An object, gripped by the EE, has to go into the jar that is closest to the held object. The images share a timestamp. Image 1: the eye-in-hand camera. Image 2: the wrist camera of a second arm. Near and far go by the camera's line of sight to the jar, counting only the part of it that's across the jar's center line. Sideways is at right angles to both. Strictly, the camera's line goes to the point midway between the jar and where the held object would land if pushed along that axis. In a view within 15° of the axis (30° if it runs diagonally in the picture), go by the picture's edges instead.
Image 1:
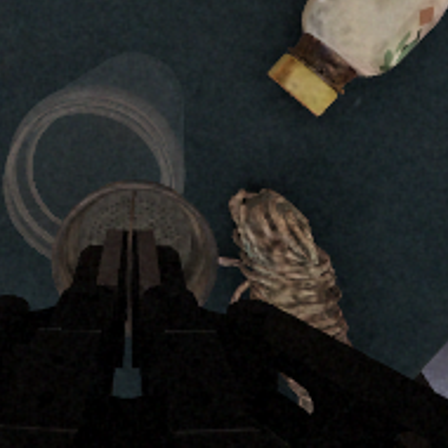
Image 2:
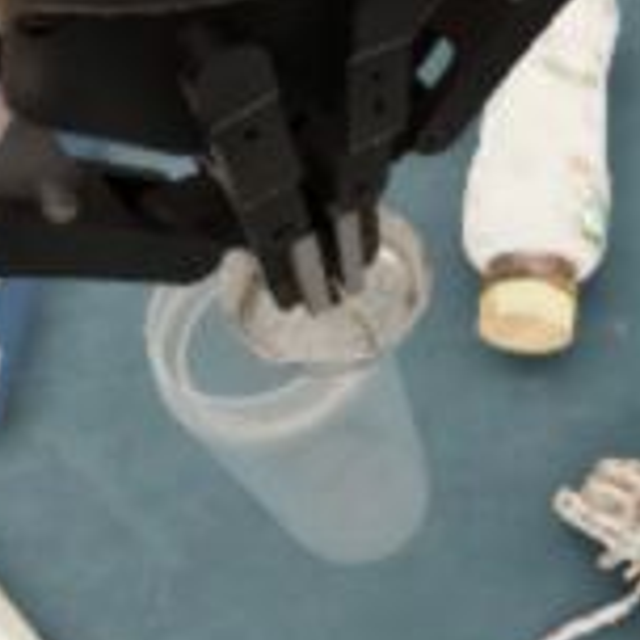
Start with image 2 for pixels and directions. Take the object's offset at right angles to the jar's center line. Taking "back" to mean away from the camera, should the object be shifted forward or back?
back
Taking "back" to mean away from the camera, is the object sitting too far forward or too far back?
too far forward
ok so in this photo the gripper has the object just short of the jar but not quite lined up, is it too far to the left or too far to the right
too far to the right
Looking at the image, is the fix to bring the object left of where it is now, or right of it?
The fix is to bring it left.
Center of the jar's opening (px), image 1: (85, 190)
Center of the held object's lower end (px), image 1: (134, 241)
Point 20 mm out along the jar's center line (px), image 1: (73, 211)
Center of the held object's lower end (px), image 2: (329, 305)
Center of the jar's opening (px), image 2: (246, 308)
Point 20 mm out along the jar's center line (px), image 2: (226, 275)
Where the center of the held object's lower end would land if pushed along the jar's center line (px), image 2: (332, 312)
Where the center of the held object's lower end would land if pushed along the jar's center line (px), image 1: (135, 236)
